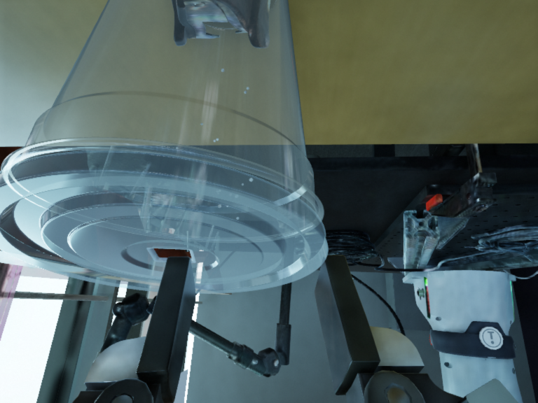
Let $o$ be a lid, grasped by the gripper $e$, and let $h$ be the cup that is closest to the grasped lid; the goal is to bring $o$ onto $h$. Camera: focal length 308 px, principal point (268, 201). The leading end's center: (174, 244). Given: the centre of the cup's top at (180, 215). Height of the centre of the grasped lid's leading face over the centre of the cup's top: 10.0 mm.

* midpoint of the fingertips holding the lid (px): (255, 267)
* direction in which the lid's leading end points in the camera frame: [0.00, -0.87, 0.49]
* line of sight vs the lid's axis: 70°
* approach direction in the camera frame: [0.05, -0.95, 0.32]
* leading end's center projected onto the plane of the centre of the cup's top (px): (178, 215)

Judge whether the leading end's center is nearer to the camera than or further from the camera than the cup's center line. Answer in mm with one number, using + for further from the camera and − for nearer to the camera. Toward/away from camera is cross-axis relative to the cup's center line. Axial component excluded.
0.4

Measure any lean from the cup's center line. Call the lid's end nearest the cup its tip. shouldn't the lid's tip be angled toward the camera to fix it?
yes
